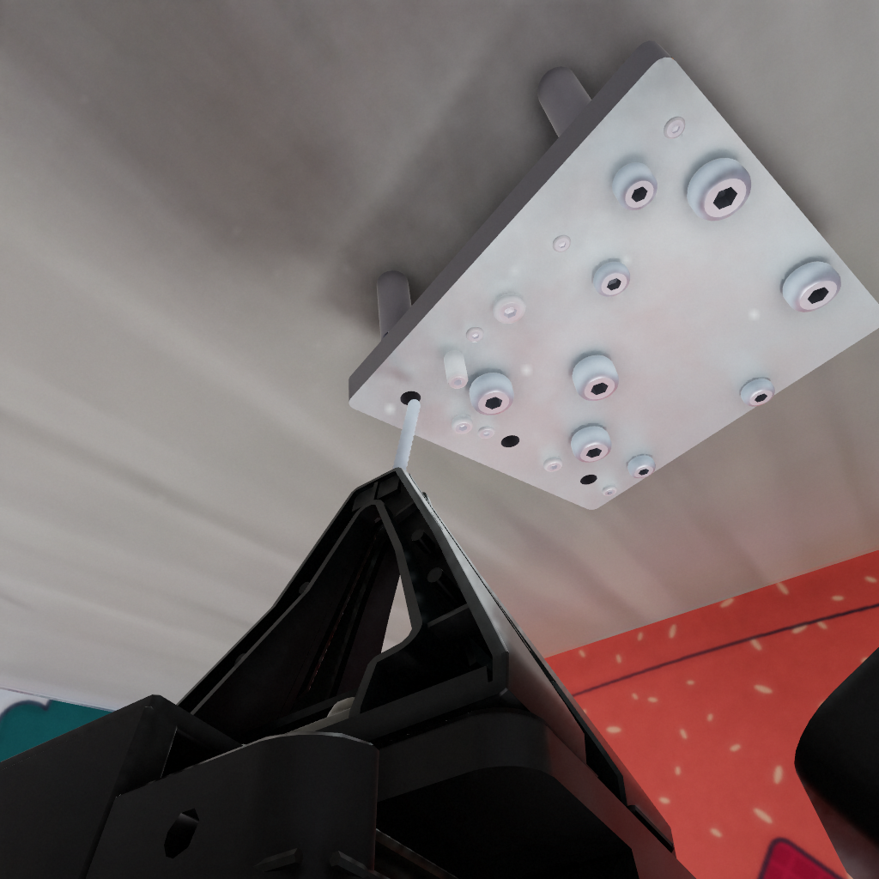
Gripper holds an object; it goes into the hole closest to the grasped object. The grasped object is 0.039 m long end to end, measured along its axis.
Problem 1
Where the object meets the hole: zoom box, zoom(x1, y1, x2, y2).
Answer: zoom(330, 330, 540, 540)
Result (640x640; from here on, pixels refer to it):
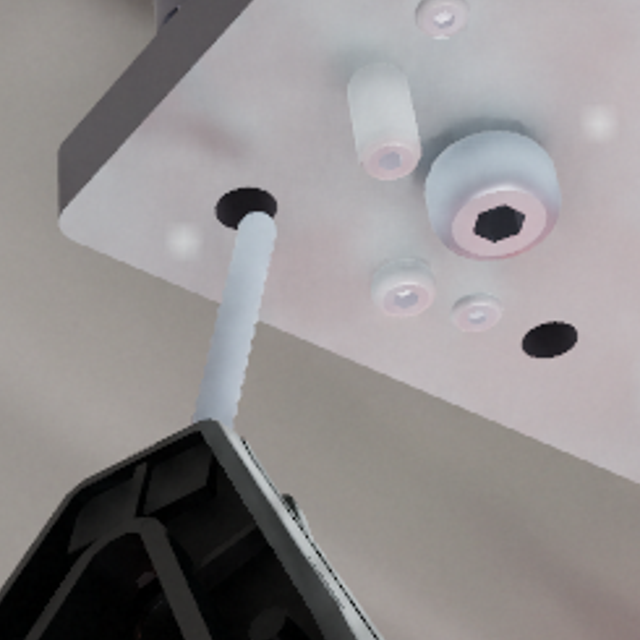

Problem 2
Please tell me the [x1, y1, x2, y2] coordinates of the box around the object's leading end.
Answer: [239, 209, 277, 239]

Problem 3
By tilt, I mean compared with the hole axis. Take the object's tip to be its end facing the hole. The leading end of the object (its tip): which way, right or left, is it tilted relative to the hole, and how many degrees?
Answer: Right, 13°

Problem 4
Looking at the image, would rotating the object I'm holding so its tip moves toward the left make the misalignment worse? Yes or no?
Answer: No

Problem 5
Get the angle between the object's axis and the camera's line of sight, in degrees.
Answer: 40

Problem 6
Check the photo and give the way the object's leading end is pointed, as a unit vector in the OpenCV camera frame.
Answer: [0.12, -0.67, 0.74]

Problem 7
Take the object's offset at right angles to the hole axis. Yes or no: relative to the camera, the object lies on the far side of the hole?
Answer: No

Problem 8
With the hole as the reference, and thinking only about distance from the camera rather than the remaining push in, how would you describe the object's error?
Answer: Closer to the camera than the target

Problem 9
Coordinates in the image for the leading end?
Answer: (258, 224)

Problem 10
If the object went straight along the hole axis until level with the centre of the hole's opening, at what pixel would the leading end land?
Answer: (251, 160)

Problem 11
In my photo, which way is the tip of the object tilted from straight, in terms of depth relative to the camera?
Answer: Away from the camera

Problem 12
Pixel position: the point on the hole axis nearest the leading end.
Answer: (253, 273)

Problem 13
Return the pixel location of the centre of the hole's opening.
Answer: (246, 209)
